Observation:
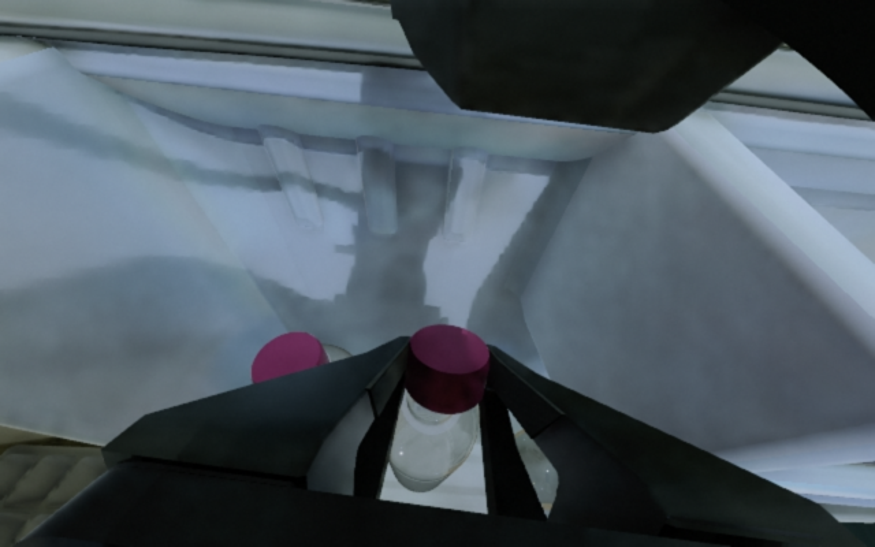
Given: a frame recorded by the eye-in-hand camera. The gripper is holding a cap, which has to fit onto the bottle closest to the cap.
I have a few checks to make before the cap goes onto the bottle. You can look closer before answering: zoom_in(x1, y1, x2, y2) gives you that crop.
zoom_in(340, 300, 540, 500)
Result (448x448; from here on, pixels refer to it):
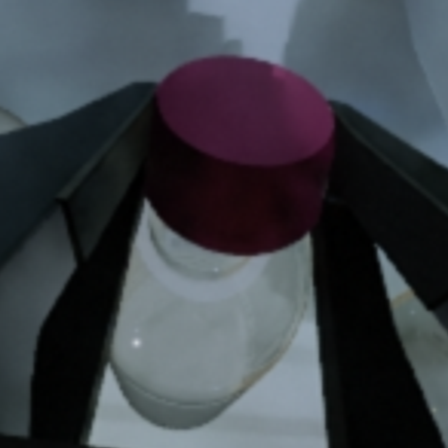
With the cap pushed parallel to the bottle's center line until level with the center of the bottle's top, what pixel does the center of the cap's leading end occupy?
(219, 230)
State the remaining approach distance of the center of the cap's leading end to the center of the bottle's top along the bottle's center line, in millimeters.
28.1 mm
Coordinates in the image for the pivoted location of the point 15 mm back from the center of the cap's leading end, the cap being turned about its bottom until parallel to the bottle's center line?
(241, 144)
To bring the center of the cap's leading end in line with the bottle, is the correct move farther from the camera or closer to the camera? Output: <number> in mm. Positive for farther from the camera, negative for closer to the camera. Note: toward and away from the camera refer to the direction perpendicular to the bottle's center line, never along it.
4.5
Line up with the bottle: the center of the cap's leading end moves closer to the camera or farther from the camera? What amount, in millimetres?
Farther, 4.5 mm
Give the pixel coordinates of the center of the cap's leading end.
(232, 180)
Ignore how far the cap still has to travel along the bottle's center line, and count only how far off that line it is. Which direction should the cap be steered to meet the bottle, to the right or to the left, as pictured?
It should be steered to the left.
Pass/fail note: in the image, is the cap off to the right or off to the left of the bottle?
Off to the right
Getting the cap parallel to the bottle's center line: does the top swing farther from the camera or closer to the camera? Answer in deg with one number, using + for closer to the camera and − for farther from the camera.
27
